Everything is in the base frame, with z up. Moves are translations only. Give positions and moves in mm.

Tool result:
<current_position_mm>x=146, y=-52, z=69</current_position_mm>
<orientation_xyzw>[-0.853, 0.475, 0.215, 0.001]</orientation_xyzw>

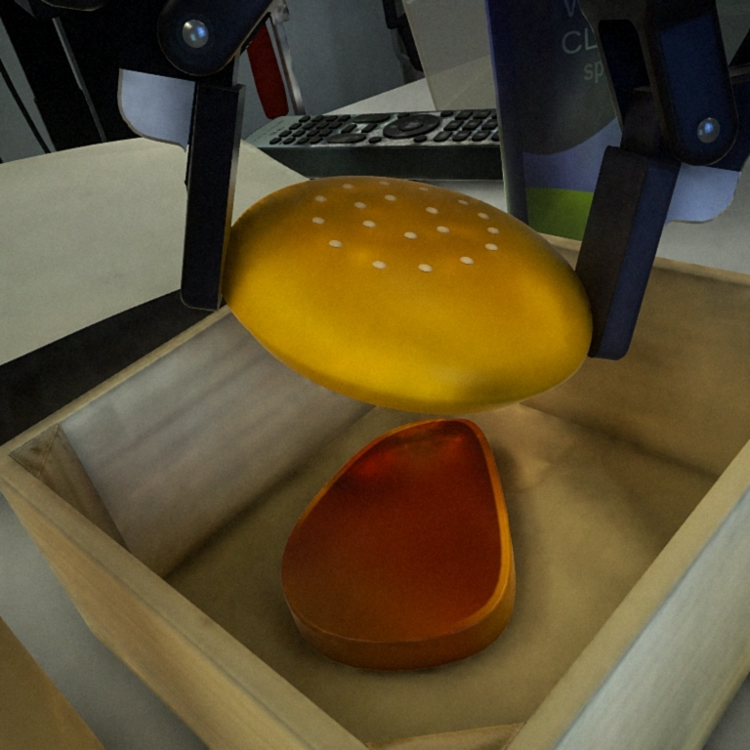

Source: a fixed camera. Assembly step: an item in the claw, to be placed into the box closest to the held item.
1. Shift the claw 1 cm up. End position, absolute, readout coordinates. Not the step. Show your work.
Now at x=146, y=-52, z=69
Move by x=0, y=0, z=10
x: 146 + 0 = 146
y: -52 + 0 = -52
z: 69 + 10 = 79
Answer: x=146, y=-52, z=79
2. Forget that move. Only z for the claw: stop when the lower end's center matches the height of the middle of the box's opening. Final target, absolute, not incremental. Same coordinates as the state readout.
x=146, y=-52, z=55
